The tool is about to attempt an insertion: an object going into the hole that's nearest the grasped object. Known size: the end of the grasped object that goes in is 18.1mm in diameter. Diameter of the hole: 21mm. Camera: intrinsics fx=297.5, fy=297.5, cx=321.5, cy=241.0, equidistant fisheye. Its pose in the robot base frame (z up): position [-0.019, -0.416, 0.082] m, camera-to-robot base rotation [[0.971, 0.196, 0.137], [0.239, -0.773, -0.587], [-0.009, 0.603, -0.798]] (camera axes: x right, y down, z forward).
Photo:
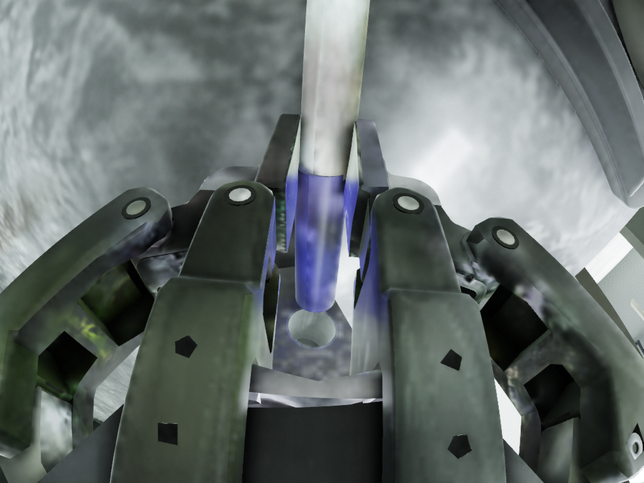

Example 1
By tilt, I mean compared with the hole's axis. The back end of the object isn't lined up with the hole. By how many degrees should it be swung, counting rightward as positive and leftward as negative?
+8.9°
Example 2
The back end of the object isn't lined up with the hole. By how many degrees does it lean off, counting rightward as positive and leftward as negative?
-8.9°
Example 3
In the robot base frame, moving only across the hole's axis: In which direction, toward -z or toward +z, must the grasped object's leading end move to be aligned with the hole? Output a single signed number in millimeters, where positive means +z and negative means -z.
11.1
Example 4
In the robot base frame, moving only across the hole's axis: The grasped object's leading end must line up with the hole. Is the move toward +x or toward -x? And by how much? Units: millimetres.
+x, 0.2 mm
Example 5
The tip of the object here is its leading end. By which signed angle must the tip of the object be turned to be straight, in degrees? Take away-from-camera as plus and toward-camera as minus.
-3.3°
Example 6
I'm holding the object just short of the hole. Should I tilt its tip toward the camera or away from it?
Toward the camera.
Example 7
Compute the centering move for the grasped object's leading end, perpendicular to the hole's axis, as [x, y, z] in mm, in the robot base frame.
[0.2, 0.0, 11.1]
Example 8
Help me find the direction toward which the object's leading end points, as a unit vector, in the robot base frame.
[0.21, -0.98, -0.03]
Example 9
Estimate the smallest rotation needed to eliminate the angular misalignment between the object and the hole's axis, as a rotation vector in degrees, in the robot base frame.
[-2, 0, -9]
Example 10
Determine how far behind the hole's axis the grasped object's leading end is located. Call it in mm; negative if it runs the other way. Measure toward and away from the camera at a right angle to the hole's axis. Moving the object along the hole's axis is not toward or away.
10.8
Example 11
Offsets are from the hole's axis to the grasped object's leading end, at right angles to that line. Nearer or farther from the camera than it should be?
farther
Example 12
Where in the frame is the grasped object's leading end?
[315, 297]
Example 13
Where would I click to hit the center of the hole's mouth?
[312, 326]
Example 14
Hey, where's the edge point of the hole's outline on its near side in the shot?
[306, 346]
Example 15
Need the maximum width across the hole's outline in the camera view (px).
48 px
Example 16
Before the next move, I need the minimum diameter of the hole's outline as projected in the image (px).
38 px
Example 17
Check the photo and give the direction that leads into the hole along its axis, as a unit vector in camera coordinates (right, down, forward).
[-0.19, 0.78, 0.59]
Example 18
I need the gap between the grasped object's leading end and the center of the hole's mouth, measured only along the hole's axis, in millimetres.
7.3 mm
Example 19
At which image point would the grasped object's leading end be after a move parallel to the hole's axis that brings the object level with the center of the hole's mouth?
[312, 307]
